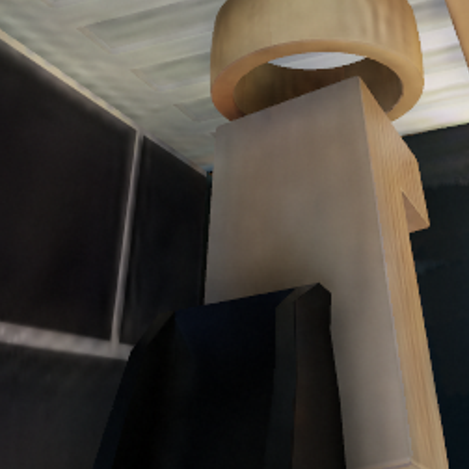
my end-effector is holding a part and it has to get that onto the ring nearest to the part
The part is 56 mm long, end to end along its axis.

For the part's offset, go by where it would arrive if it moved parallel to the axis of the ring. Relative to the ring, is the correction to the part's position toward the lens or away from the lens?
Toward the lens
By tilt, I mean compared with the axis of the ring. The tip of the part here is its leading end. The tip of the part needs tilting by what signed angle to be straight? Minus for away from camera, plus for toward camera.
+12°
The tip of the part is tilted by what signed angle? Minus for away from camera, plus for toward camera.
-12°
